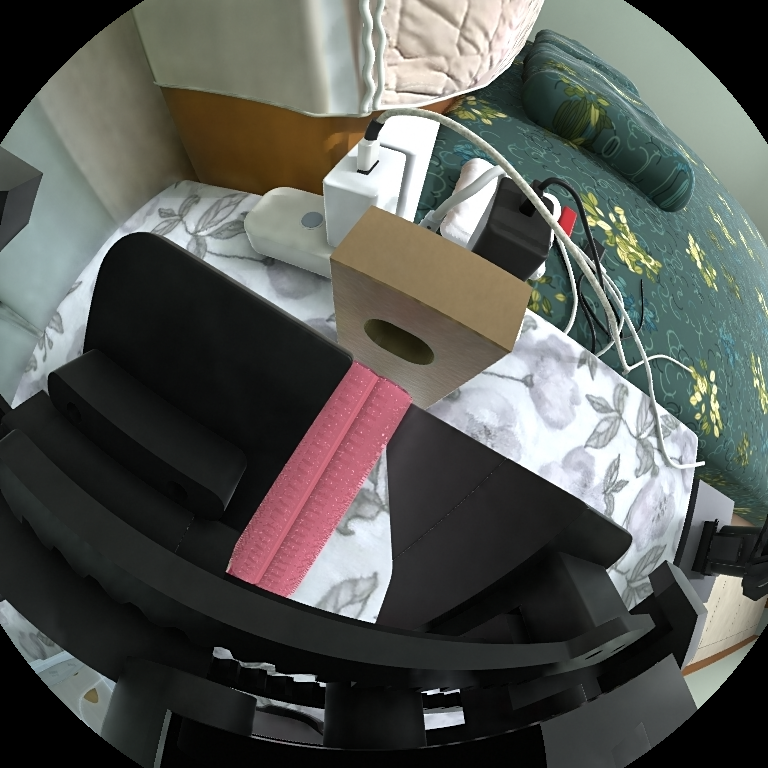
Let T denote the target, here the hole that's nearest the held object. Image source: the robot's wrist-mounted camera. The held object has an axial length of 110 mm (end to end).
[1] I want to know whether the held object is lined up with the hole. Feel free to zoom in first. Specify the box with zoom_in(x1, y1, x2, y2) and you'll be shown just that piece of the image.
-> zoom_in(140, 200, 600, 660)
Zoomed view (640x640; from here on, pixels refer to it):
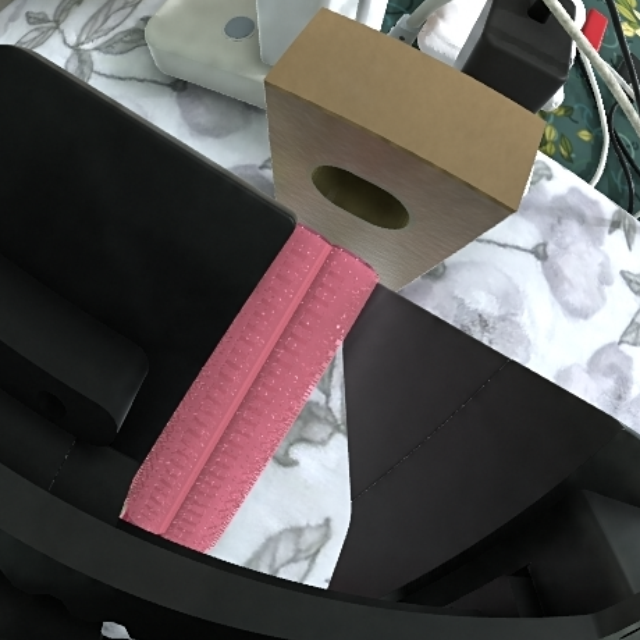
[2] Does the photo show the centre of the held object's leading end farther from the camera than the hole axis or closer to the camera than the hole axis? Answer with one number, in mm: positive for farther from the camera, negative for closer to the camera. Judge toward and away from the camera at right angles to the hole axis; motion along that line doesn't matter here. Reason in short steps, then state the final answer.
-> Leading end at (331, 246), hole at (359, 199)
Gap along the axis ≈ 17.4 mm
Pushed straight in, it lands at (363, 187)
Its miss has a component of 12.7 px closer to the camera
Scale that way ≈ 1.5 px/mm
Offset = 12.7 / 1.5 = 8.5 mm
Answer: -8.5
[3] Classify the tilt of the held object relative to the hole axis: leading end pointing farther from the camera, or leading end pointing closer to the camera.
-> Closer
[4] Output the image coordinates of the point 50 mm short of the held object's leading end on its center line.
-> (226, 423)
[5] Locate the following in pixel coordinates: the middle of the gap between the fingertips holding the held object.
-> (324, 268)
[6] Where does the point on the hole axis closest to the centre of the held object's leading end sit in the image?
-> (329, 255)
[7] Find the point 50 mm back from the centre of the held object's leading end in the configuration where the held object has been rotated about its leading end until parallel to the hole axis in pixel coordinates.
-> (229, 434)
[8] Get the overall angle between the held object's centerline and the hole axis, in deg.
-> 9°
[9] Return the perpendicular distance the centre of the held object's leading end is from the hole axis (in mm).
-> 8.5 mm
